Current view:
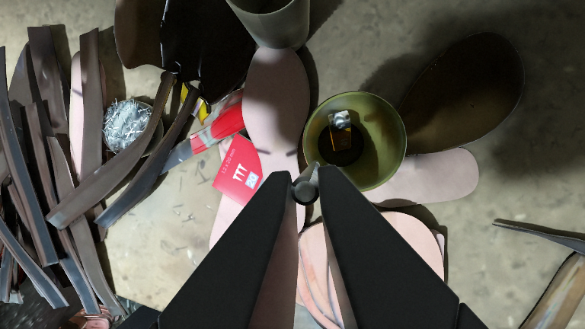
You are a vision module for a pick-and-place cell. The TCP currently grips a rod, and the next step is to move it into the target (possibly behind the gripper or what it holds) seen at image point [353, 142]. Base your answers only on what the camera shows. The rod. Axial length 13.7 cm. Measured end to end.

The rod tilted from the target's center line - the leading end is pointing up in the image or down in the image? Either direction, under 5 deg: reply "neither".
neither

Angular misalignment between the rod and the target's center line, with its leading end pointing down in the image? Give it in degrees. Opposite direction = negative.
1

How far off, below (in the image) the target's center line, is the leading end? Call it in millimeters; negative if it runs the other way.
15.3

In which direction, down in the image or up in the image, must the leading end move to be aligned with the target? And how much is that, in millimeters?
Up, 15.3 mm
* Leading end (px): x=315, y=164
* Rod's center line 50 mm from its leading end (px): x=313, y=168
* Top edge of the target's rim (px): x=354, y=93
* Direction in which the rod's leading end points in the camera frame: [0.10, -0.04, 0.99]
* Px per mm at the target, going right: 1.4

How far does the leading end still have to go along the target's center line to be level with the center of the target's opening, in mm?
Hard to tell when looking along the axis: roughly 5 to 27 mm. A side view would settle it.
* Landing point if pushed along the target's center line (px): x=315, y=163
